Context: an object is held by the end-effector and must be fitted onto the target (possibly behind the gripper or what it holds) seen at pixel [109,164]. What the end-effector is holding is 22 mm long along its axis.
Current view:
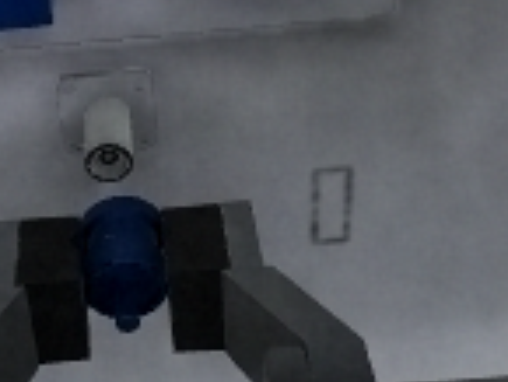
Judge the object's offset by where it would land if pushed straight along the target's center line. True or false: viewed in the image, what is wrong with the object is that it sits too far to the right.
True
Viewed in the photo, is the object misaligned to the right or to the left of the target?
Right
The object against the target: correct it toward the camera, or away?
toward the camera
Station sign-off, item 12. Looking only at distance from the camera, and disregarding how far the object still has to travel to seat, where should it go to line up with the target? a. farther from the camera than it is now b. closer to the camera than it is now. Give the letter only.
b
